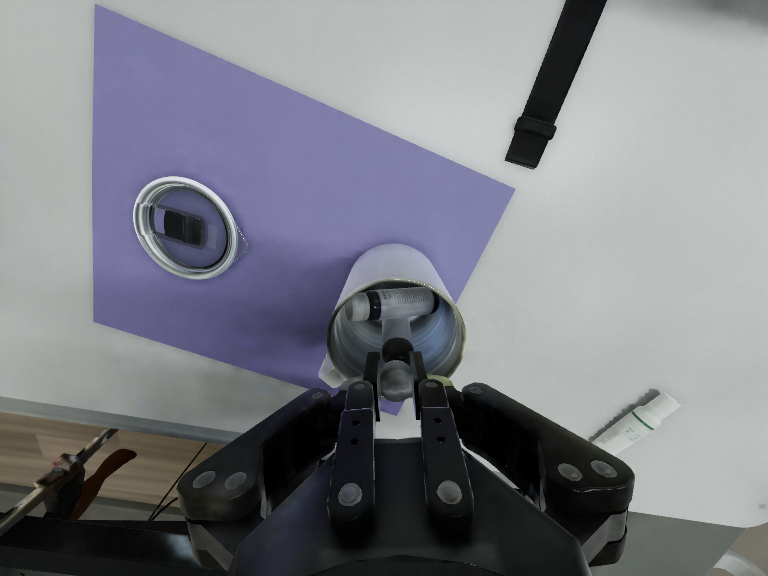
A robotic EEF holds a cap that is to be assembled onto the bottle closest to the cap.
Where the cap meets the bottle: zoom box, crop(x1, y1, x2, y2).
crop(350, 320, 450, 420)
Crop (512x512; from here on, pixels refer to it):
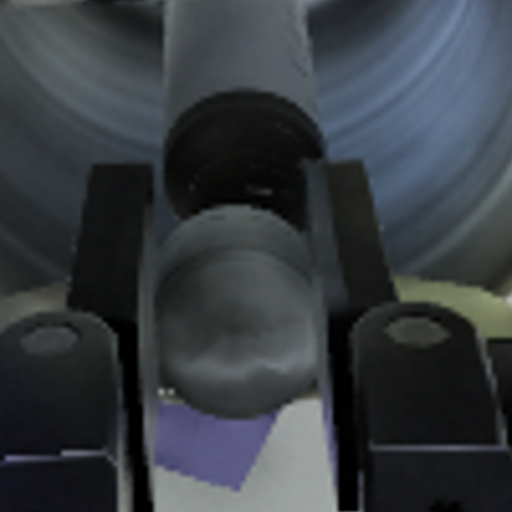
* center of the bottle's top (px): (247, 219)
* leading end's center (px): (236, 288)
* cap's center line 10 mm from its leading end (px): (237, 323)
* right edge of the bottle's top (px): (306, 216)
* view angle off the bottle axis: 36°
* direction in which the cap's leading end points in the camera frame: [0.03, -0.09, 1.00]
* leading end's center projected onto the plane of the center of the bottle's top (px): (231, 203)
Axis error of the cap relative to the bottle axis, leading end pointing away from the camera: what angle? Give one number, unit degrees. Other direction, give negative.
+15
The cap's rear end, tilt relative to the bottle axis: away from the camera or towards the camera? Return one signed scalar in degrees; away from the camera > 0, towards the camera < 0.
-15
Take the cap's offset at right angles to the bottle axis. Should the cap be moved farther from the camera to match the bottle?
Yes
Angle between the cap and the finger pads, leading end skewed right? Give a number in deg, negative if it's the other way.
0
